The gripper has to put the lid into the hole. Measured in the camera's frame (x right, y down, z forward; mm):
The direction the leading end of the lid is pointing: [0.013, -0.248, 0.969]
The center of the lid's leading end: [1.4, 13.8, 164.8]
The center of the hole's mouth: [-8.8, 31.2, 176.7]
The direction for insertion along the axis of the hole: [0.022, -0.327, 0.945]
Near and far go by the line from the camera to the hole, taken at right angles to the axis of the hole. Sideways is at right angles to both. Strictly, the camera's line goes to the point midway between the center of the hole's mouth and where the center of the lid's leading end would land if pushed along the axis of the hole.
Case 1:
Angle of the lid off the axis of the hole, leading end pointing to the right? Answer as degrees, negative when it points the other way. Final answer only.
0
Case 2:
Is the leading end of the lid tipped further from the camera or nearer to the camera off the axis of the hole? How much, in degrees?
further, 5 degrees
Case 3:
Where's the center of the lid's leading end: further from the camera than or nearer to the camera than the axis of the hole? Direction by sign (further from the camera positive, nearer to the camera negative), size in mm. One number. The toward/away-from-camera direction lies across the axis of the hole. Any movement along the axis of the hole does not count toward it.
-21.2
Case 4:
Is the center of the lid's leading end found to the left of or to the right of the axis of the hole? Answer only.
right
